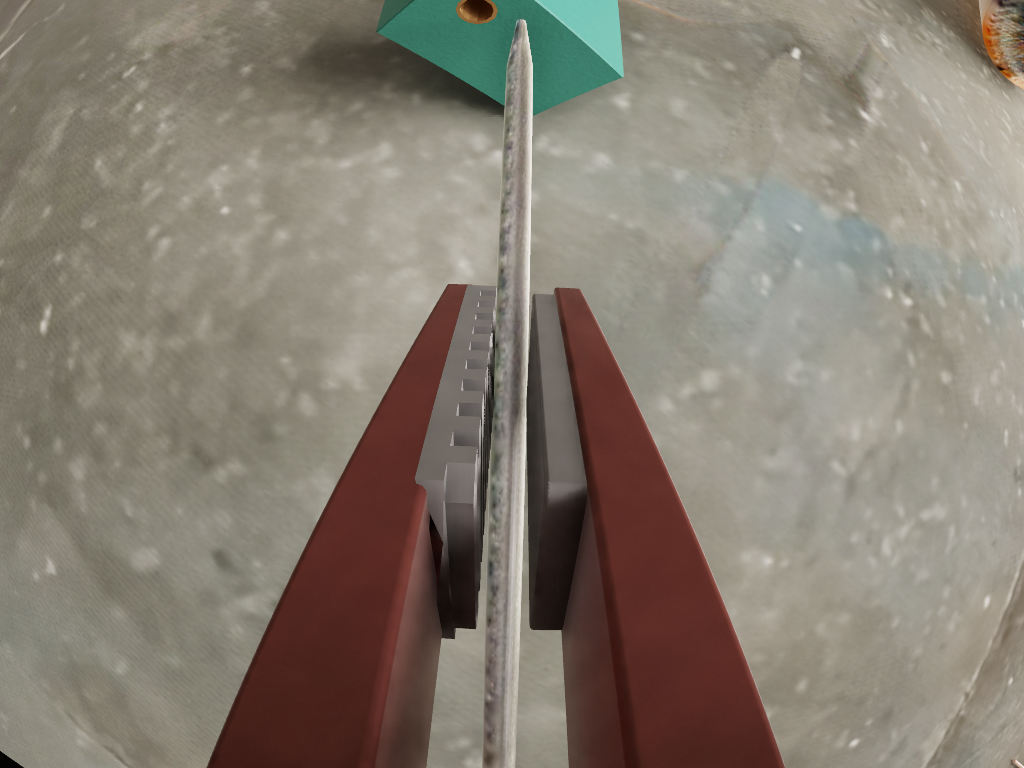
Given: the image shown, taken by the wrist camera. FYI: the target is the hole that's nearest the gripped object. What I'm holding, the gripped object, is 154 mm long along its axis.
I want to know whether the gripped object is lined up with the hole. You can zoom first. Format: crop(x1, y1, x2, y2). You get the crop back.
crop(410, 0, 620, 210)
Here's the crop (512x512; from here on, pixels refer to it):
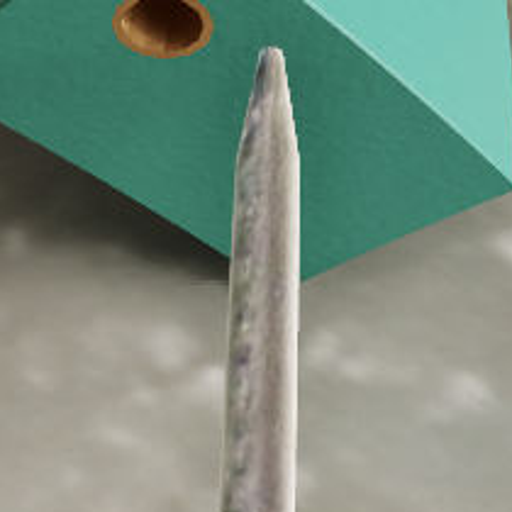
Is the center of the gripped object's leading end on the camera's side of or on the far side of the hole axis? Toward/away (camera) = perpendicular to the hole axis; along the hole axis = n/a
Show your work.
Leading end at [271, 54], hole at [162, 25]
Gap along the axis ≈ 6.0 mm
Pushed straight in, it lands at [274, 12]
Its miss has a component of 22.0 px towards the camera
Scale that way ≈ 7.54 px/mm
Offset = 22.0 / 7.54 = 2.9 mm
Final answer: Camera's side
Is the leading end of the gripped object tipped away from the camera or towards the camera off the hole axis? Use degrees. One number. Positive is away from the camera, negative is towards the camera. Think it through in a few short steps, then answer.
Leading end at [271, 54]
30 mm back along its center line: [263, 311]
If it were straight, that would be at [254, 317]
The difference has a component of 7.5 px towards the camera
At about 7.27 px/mm, that's 7.5 / 7.27 = 1.0 mm
Its tail end leans asin(1.0 / 30) = 2° that way, so its leading end points away from the camera
Final answer: 2
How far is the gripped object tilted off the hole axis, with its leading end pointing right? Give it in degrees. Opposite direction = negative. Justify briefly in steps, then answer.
Leading end at [271, 54]
30 mm back along its center line: [263, 311]
If it were straight, that would be at [254, 317]
The difference has a component of 8.3 px right
At about 13.24 px/mm, that's 8.3 / 13.24 = 0.6 mm
Its tail end leans asin(0.6 / 30) = 1° that way, so its leading end points left
Final answer: -1
